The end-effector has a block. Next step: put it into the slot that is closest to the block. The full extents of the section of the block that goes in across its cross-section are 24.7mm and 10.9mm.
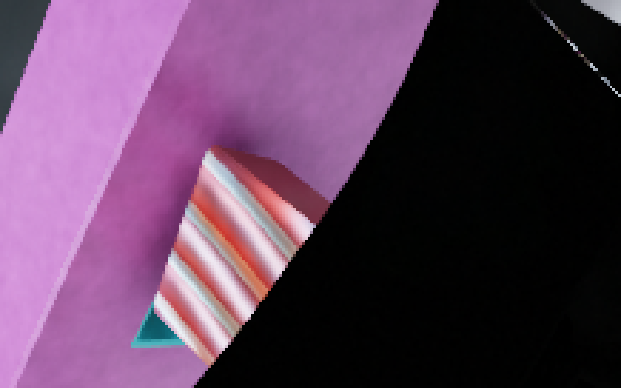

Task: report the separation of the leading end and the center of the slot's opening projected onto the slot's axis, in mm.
2.5 mm
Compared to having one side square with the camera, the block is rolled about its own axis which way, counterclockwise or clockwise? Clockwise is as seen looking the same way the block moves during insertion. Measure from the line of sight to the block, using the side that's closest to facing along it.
Counterclockwise
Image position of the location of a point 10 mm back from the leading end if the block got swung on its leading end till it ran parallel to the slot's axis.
[256, 280]
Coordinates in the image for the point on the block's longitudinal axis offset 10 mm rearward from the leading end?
[254, 271]
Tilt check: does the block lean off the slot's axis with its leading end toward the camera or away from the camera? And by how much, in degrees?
Away, 9°
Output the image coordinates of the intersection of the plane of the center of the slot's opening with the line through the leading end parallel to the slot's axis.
[199, 221]
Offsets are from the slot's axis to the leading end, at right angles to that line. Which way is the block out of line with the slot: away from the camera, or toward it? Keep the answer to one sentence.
It is out of line toward the camera.
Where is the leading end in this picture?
[210, 233]
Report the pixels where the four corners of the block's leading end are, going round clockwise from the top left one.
[208, 139], [273, 156], [213, 312], [148, 309]
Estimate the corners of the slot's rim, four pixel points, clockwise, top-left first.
[210, 195], [270, 205], [195, 339], [135, 341]
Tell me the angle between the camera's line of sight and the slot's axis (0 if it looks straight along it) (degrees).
55°
